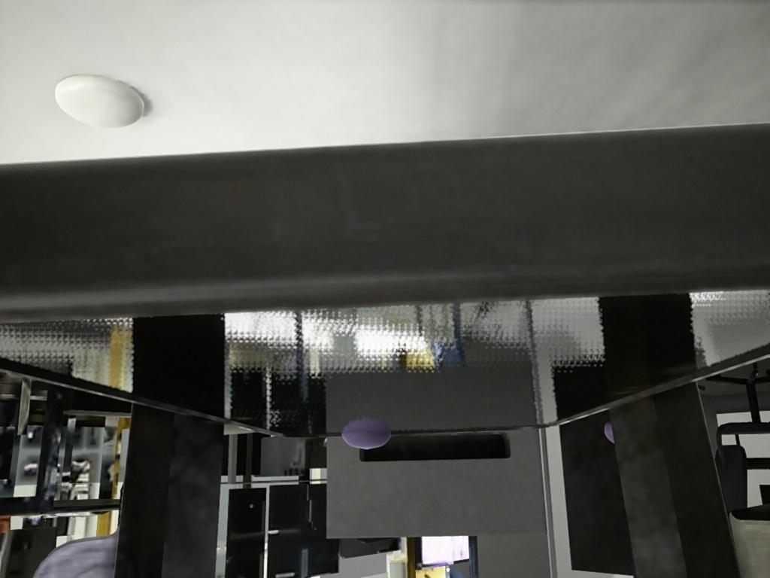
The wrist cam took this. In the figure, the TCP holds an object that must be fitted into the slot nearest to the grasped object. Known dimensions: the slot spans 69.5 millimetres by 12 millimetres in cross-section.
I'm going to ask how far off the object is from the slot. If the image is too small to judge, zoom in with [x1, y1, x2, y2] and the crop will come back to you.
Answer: [210, 150, 590, 530]
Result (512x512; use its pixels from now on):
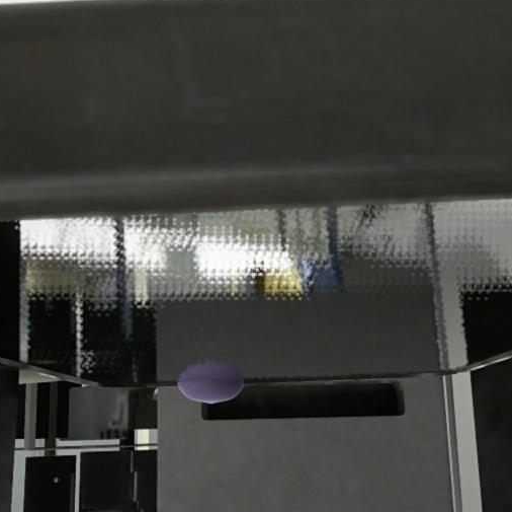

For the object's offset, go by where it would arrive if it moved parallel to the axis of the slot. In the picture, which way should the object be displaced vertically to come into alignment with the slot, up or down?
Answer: Down

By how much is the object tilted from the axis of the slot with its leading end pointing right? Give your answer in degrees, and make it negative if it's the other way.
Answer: -0.9

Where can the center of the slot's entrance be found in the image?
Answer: (302, 399)

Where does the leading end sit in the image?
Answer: (275, 357)

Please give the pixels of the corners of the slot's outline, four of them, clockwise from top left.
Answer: (201, 384), (402, 379), (405, 415), (201, 420)

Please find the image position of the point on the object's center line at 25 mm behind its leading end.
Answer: (273, 344)

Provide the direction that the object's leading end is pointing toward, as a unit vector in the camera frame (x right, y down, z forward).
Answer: [0.05, 0.27, 0.96]

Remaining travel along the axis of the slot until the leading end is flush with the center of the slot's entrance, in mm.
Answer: Hard to tell from nearly end-on: probably 129 to 161 mm. A side view would settle it.

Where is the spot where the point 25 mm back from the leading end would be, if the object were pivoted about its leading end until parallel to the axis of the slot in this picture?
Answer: (271, 344)

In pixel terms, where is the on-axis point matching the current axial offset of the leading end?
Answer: (306, 374)

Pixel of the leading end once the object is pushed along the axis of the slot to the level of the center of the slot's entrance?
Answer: (284, 390)

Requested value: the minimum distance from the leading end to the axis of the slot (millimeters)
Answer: 6.7 mm
